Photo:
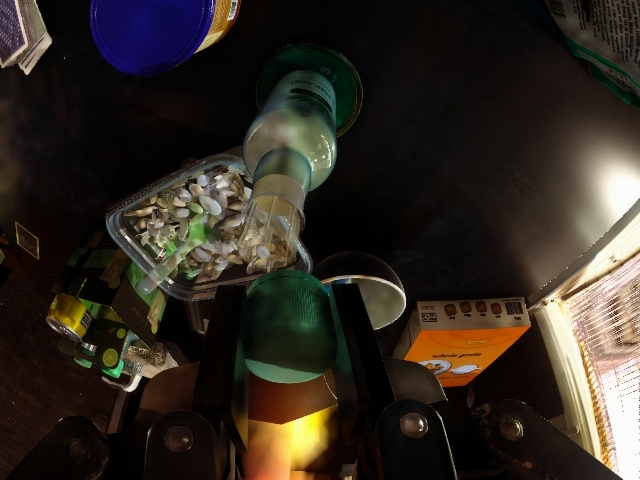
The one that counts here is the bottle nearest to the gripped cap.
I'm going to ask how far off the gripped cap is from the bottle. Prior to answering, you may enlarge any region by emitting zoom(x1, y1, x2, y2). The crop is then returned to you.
zoom(180, 150, 430, 400)
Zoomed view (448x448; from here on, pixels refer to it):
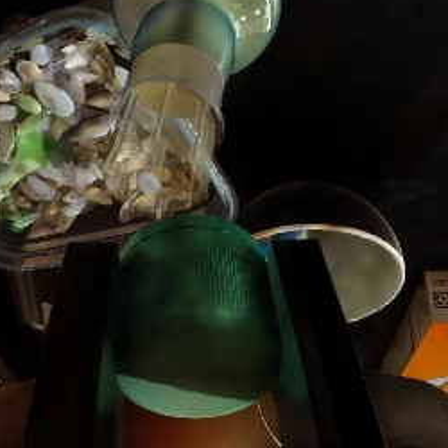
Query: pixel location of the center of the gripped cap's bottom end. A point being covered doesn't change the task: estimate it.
[192, 273]
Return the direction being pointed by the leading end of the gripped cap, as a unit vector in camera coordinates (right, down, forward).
[-0.11, -0.51, 0.86]
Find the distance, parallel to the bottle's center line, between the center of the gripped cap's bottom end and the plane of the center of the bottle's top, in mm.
19.0 mm
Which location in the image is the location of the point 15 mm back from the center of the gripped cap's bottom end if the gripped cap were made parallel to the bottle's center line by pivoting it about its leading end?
[182, 355]
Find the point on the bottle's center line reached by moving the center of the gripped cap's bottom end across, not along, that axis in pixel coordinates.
[135, 263]
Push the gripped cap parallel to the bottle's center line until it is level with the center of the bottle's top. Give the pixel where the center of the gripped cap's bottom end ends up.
[203, 188]
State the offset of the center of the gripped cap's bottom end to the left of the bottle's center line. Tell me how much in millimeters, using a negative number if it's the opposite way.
-9.6
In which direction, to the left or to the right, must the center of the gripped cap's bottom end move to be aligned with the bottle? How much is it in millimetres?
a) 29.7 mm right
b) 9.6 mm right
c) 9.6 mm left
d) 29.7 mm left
c
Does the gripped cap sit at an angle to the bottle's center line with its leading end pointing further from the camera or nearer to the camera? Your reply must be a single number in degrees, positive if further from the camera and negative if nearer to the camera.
16.4
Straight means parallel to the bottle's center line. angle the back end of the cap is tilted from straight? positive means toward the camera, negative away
+16.4°
